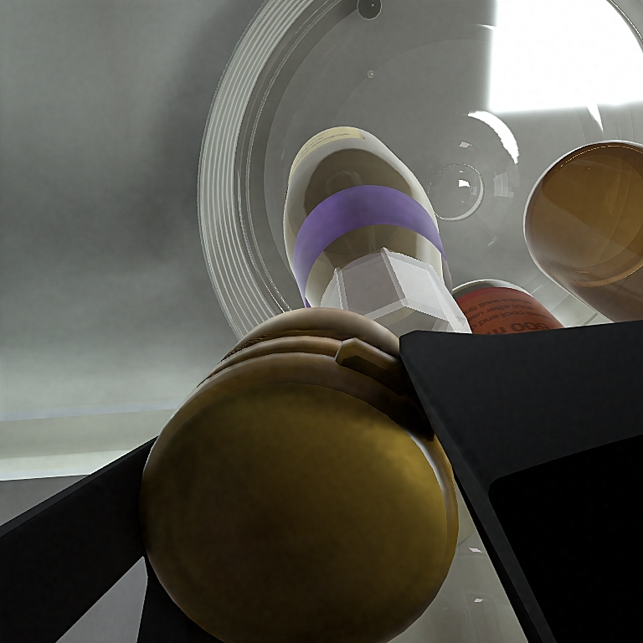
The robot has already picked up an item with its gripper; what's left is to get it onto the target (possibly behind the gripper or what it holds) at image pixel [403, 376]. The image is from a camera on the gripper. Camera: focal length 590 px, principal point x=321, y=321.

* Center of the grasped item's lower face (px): x=321, y=412
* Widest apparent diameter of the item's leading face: 217 px
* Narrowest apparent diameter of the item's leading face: 203 px
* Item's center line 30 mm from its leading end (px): x=297, y=512
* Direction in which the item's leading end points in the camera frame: [0.09, -0.20, 0.98]
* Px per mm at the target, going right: 5.9
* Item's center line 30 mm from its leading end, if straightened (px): x=326, y=558
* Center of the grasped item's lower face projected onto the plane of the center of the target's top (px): x=320, y=382
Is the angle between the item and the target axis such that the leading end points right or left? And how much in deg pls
Right, 4.0 degrees
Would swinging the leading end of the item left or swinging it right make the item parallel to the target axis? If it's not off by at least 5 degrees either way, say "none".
none
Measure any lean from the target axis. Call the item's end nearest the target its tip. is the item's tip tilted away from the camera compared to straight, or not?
yes
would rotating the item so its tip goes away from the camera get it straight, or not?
no
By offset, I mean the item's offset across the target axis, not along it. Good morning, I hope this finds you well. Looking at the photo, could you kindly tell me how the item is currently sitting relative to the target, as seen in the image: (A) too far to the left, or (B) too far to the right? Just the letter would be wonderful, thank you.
A
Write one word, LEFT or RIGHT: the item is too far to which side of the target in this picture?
LEFT
